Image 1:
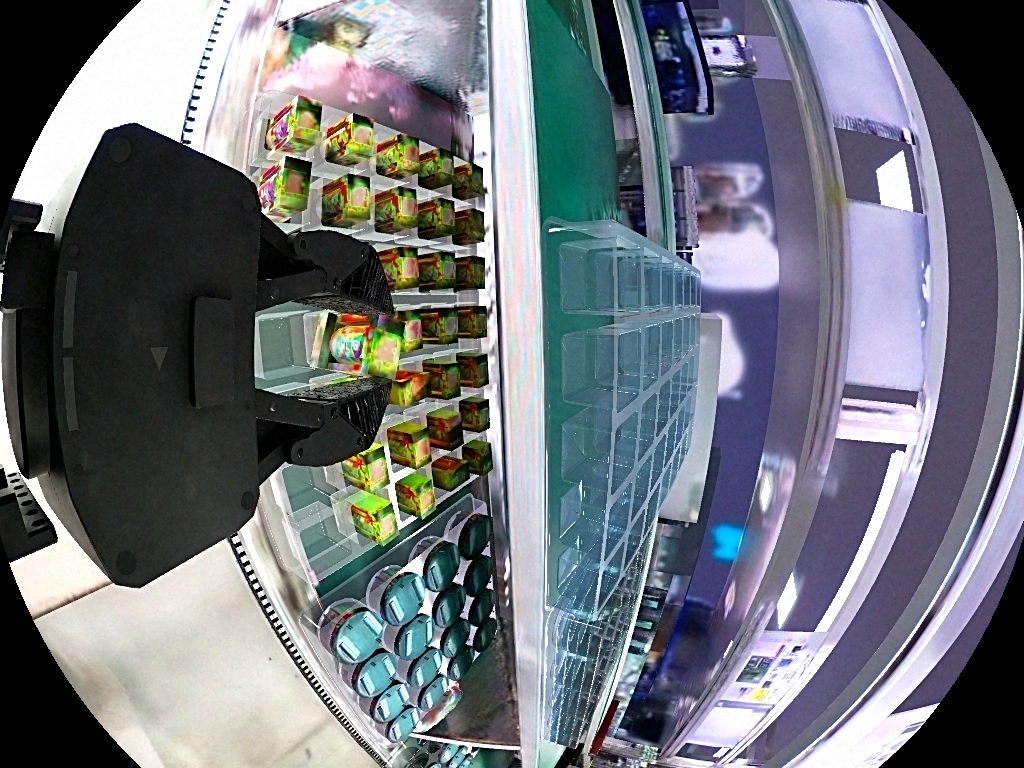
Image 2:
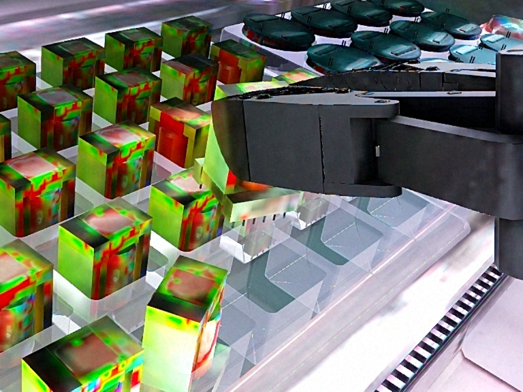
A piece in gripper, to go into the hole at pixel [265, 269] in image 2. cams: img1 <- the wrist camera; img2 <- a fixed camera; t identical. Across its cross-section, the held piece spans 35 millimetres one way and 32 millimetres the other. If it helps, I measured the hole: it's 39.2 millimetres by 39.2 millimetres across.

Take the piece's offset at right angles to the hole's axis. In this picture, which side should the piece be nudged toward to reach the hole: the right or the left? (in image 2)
It should be nudged toward the right.
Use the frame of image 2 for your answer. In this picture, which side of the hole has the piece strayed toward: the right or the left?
It has strayed toward the left.
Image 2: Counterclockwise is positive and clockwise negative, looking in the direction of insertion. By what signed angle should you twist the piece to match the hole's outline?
+20°
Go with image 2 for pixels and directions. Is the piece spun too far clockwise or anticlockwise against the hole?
clockwise
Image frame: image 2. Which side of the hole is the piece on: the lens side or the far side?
the far side
